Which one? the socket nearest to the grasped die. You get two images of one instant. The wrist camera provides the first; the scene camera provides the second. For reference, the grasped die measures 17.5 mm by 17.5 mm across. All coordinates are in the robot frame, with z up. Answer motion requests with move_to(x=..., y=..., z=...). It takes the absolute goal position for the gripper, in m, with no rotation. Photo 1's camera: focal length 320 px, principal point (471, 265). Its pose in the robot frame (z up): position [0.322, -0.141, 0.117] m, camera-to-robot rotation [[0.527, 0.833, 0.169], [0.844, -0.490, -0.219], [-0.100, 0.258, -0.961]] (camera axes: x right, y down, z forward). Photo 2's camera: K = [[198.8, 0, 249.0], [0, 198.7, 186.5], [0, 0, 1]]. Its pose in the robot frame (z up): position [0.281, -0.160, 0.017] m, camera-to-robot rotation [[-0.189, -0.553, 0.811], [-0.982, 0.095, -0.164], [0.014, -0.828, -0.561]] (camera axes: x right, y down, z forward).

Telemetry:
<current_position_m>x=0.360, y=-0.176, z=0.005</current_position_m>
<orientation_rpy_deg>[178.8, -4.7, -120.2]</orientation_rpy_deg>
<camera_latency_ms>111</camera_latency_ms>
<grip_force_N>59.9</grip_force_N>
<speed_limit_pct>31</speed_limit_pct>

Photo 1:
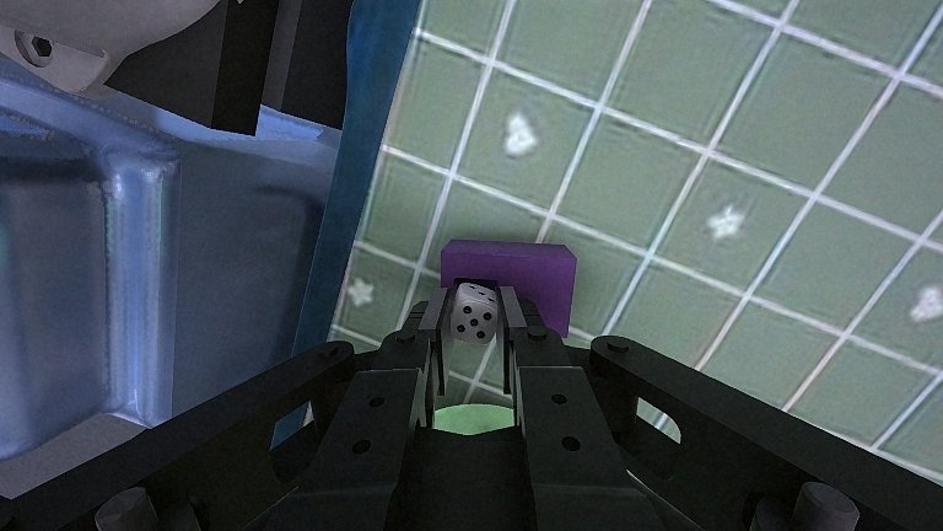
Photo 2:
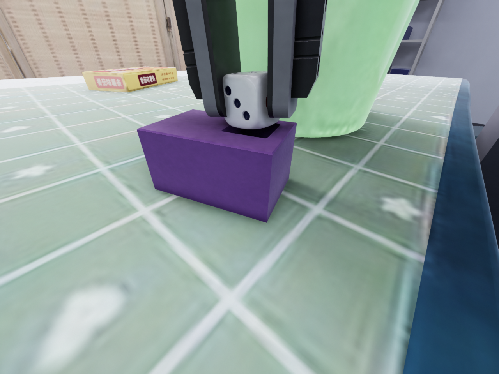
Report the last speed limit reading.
31%
